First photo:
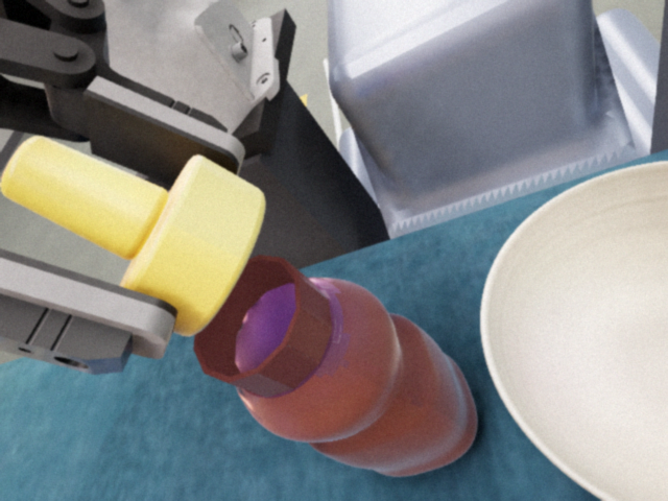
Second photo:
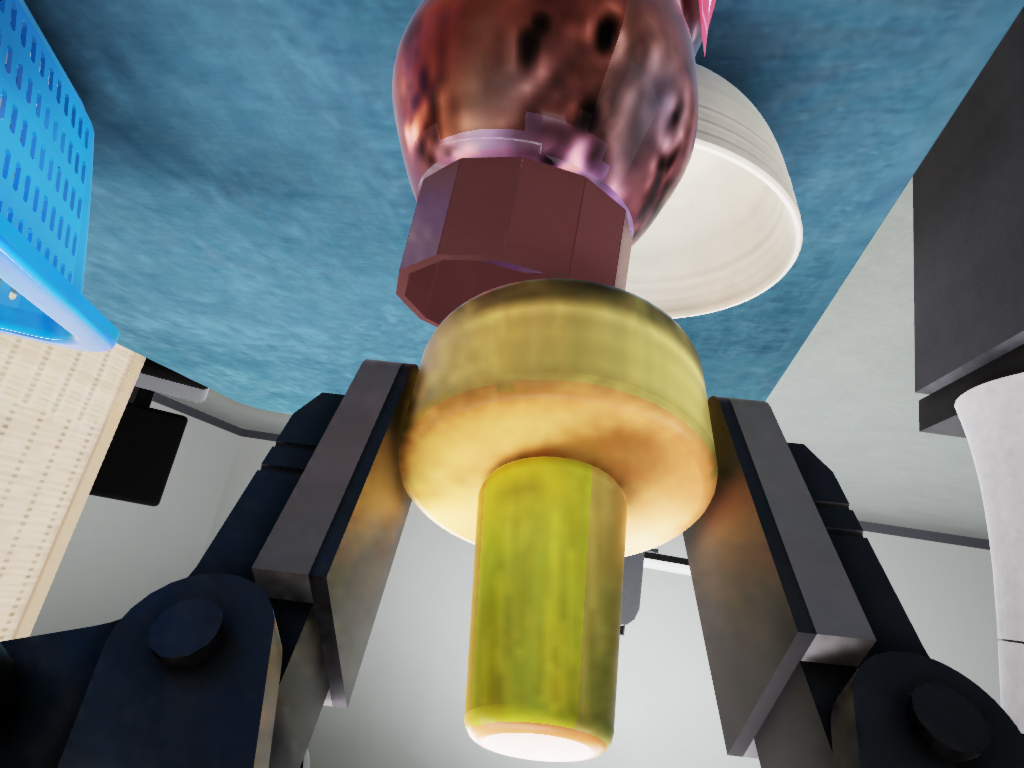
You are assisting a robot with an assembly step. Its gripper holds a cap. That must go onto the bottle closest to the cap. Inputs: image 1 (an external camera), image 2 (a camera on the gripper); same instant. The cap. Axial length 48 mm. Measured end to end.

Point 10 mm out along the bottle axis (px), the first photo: (218, 298)
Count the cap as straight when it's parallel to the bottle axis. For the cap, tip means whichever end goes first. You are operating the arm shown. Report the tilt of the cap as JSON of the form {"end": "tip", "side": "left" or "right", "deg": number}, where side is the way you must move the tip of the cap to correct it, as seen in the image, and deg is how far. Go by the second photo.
{"end": "tip", "side": "right", "deg": 2.9}
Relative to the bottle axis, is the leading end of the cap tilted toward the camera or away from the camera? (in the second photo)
Away
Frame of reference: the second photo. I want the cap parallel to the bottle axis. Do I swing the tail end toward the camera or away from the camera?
Away
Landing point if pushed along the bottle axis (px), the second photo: (569, 320)
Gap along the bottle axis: 10.2 mm
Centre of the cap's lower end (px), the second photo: (559, 382)
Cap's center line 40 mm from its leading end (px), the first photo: (58, 182)
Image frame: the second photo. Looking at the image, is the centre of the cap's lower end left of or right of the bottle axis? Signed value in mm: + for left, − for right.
-9.9
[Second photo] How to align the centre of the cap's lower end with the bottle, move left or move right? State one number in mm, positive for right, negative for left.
-9.9
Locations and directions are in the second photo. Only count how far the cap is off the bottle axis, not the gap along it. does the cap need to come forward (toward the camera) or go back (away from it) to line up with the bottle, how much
back, 1.2 mm
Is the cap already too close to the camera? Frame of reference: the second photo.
Yes
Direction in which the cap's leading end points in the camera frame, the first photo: [0.80, 0.44, 0.41]
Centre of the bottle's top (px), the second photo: (506, 312)
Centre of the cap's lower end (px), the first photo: (226, 262)
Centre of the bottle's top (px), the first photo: (244, 313)
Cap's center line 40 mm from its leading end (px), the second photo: (542, 661)
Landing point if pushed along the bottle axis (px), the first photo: (251, 279)
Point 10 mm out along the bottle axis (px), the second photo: (494, 372)
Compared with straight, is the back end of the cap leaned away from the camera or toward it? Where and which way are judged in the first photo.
Away from the camera
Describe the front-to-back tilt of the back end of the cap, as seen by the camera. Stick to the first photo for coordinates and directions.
Leaning away from the camera
